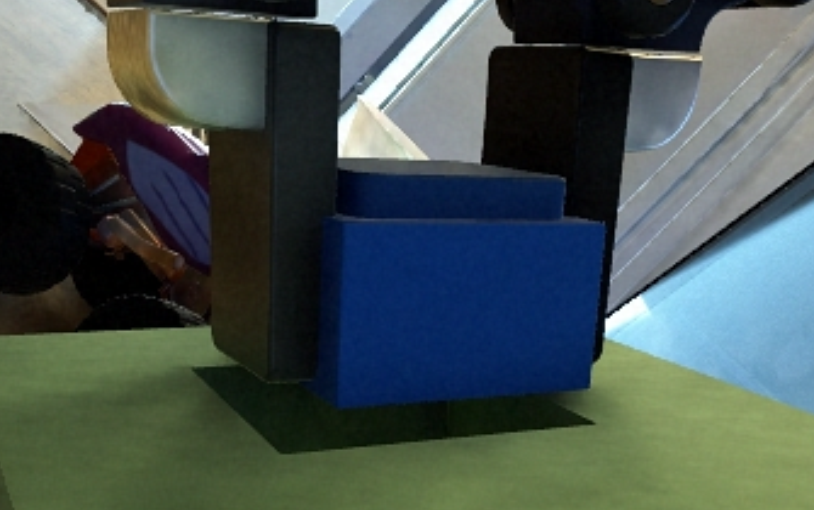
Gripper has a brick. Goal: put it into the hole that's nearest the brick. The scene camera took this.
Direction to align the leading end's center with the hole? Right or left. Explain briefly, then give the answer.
Leading end at x=406, y=365, hole at x=381, y=394
Gap along the axis ≈ 1.5 mm
Pushed straight in, it lands at x=405, y=377
Its miss has a component of 24.0 px right
Scale that way ≈ 8.43 px/mm
Offset = 24.0 / 8.43 = 2.8 mm
Answer: Left

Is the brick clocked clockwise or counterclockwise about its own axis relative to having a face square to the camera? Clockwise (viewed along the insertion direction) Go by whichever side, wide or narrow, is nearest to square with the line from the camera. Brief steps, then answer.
Across its leading end, its midline runs from x=281, y=372 to x=518, y=358
Square to the camera, that would run from x=274, y=357 to x=537, y=372
So it's rolled about 27° counterclockwise
Answer: Counterclockwise

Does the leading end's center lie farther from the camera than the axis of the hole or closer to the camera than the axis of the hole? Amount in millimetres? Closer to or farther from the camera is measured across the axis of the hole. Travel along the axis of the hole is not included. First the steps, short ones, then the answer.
Leading end at x=406, y=365, hole at x=381, y=394
Gap along the axis ≈ 1.5 mm
Pushed straight in, it lands at x=405, y=377
Its miss has a component of 18.0 px farther from the camera
Scale that way ≈ 2.1 px/mm
Offset = 18.0 / 2.1 = 8.6 mm
Answer: 8.6 mm farther

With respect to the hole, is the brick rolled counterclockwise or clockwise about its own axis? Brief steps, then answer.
Across its leading end, its midline runs from x=281, y=372 to x=518, y=358
Matched to the hole, that would run from x=280, y=371 to x=520, y=359
So it's rolled about 2° counterclockwise
Answer: Counterclockwise

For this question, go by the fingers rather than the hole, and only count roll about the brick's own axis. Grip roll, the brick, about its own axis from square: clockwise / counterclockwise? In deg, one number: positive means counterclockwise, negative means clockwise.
0

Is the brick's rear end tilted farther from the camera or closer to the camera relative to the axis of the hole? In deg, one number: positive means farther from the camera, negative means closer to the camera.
0

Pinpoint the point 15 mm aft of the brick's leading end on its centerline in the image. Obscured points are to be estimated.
x=413, y=242

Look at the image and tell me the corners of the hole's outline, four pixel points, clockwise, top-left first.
x=189, y=367, x=451, y=352, x=598, y=424, x=281, y=454

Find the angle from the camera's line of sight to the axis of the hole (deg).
75

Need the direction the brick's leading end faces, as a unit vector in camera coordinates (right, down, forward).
[-0.06, 0.96, 0.26]

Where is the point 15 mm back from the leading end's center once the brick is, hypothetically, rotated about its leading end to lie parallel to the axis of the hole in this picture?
x=411, y=242
